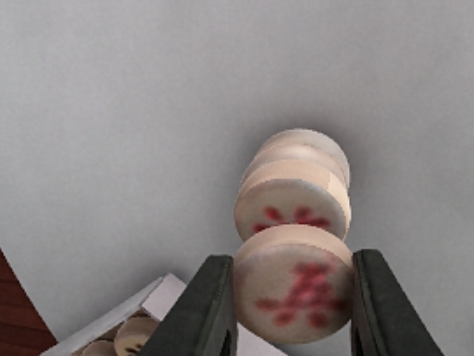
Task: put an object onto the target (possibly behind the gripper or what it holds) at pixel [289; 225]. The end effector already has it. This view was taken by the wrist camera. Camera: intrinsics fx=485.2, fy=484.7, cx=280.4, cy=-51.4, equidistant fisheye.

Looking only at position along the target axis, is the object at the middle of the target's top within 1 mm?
no
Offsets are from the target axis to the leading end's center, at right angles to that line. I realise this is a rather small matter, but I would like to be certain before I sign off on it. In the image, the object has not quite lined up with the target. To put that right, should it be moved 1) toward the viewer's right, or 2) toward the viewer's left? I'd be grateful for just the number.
2
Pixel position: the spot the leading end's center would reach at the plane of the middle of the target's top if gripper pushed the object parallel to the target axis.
(299, 245)
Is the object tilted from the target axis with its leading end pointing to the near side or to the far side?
far side
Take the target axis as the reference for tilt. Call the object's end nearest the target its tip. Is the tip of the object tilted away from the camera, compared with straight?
Yes
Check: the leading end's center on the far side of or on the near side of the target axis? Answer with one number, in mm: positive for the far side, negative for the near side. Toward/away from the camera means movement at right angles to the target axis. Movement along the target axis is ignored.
5
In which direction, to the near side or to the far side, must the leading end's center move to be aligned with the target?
near side
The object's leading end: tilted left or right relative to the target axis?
left
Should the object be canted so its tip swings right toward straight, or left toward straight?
Right
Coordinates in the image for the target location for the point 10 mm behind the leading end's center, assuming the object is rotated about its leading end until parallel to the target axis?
(287, 306)
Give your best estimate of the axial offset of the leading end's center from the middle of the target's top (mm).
11 mm
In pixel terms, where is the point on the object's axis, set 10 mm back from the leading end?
(293, 298)
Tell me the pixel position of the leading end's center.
(293, 274)
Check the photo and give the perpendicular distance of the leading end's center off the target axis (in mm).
6 mm
